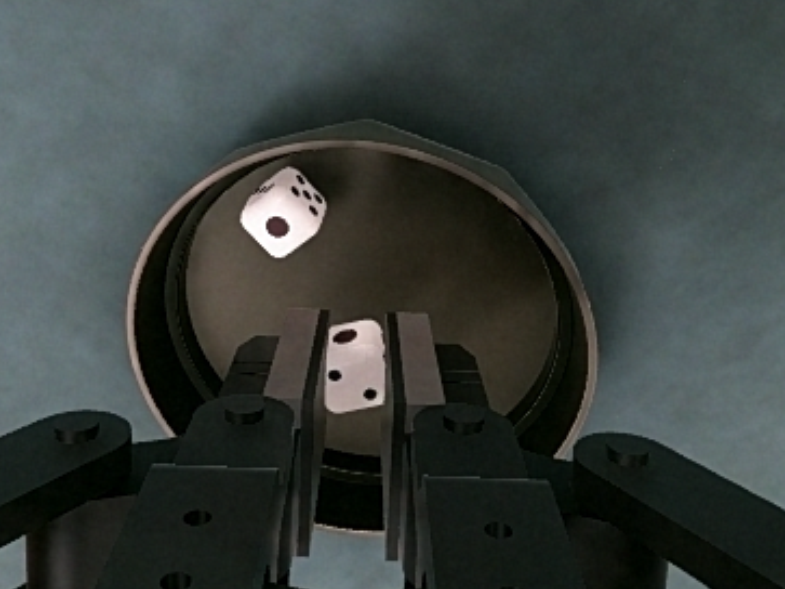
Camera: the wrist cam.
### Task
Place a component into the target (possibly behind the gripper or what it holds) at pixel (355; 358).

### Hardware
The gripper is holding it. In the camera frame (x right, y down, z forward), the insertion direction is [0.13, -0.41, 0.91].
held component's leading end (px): [353, 347]
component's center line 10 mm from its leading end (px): [352, 381]
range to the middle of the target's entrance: 17.1 cm
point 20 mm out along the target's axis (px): [336, 434]
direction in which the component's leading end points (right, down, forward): [0.00, -0.35, 0.94]
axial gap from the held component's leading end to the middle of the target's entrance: 5 mm
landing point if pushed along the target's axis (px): [358, 330]

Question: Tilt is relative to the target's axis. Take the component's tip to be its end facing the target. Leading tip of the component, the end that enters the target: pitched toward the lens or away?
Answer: Away

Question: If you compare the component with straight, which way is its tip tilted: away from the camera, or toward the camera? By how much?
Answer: Away from the camera, 5 degrees

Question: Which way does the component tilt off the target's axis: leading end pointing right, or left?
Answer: left

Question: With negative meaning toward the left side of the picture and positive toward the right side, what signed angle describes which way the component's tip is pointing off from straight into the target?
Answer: -6°

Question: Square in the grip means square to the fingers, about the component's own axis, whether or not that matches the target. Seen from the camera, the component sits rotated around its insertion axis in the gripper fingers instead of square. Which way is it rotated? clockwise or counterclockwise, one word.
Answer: counterclockwise

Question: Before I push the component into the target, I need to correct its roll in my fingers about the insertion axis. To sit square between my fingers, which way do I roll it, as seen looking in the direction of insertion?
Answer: Clockwise

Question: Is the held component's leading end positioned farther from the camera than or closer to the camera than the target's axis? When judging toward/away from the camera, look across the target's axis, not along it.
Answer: closer

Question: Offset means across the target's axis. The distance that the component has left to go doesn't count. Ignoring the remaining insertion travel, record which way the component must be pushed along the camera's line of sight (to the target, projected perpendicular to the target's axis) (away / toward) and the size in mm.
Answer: Away, 6 mm

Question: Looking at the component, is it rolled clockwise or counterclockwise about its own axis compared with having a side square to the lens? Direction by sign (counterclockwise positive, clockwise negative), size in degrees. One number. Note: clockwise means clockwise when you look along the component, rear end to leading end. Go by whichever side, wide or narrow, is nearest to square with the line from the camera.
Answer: 15
